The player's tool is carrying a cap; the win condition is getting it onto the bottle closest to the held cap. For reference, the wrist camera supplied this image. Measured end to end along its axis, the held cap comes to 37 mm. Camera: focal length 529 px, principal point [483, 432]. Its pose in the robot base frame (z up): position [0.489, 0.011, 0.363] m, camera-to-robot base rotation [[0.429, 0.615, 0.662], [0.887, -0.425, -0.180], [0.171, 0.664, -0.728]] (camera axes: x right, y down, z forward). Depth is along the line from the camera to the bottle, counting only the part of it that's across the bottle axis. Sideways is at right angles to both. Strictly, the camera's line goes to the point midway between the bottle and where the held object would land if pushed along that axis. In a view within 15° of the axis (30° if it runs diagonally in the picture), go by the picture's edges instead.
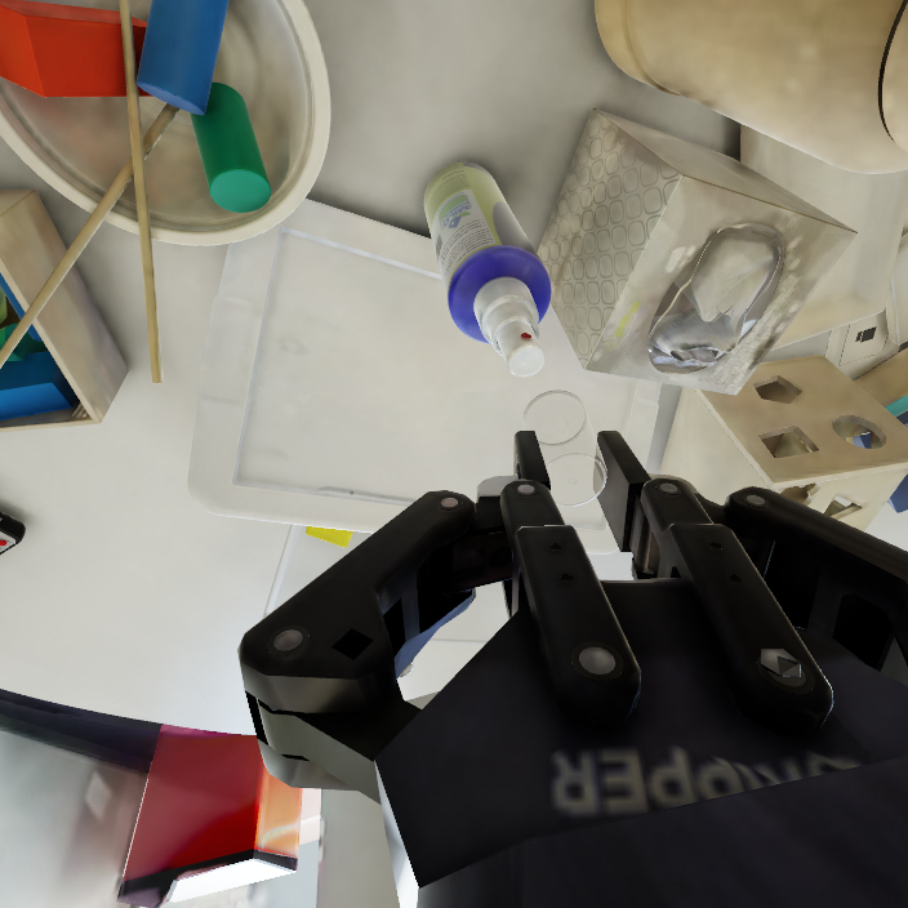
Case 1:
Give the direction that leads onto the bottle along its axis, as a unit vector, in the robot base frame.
[0.00, 0.00, -1.00]
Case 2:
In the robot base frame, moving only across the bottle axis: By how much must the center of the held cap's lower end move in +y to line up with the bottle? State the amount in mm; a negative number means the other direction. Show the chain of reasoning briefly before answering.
Move right ≈ -1.7 mm, along [0.08, 1.00, 0.00]
Move away from the camera ≈ 0.3 mm, along [1.00, -0.08, 0.00]
y: -1.7 × 1.0 + 0.3 × -0.08 = -1.7 mm
Final answer: -1.7
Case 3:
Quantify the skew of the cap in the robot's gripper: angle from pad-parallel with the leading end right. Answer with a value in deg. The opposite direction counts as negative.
-1
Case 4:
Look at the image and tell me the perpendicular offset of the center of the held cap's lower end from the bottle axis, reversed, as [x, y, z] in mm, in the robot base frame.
[0.2, -1.7, 0.0]
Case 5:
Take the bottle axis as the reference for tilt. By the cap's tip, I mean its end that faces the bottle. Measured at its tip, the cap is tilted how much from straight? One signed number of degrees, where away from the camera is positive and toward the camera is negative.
+13°
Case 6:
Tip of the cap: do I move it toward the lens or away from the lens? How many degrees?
Toward the lens, 13°
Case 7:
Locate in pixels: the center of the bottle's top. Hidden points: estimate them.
[526, 362]
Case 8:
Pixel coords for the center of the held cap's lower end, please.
[554, 418]
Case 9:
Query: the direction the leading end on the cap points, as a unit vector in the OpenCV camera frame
[-0.03, -0.53, 0.85]
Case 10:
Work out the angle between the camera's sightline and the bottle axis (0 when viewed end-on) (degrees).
38 deg
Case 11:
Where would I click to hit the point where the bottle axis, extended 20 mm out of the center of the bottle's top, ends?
[538, 391]
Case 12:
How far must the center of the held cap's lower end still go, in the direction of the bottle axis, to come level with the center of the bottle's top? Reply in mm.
37.2 mm
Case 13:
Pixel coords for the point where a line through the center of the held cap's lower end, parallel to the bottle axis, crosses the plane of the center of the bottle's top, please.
[530, 359]
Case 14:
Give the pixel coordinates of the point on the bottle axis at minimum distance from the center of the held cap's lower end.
[550, 421]
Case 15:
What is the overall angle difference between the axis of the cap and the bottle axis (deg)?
13 deg
